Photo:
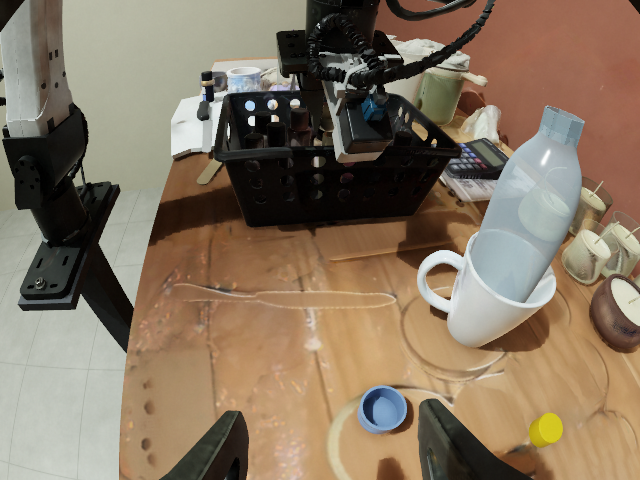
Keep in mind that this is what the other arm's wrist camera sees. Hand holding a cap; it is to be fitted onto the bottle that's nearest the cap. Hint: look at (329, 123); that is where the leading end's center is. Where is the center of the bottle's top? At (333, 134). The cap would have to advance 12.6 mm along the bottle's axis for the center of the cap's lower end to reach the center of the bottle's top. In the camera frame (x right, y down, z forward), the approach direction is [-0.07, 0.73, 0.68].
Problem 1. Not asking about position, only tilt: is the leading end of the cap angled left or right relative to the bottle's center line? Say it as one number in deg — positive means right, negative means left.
-2

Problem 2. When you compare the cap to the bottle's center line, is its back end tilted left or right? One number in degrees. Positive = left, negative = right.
-2

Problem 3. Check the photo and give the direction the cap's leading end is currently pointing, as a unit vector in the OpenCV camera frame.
[-0.07, 0.38, 0.92]

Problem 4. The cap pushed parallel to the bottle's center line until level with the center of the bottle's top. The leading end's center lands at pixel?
(328, 133)

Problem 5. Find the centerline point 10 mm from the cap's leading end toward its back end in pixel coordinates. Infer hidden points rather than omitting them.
(330, 116)

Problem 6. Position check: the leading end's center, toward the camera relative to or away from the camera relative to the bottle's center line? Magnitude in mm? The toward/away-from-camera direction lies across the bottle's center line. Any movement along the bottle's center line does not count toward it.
Can't tell exactly from this view: somewhere between 6.0 mm toward and 6.0 mm away. A closer look or another angle would help.

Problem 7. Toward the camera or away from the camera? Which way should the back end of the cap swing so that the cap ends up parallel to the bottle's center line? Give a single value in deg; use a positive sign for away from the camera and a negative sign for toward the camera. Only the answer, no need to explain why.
25

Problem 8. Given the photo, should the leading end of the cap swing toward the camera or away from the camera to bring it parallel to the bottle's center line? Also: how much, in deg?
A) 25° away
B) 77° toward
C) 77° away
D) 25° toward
D

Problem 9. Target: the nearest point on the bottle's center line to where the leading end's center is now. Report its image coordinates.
(334, 123)
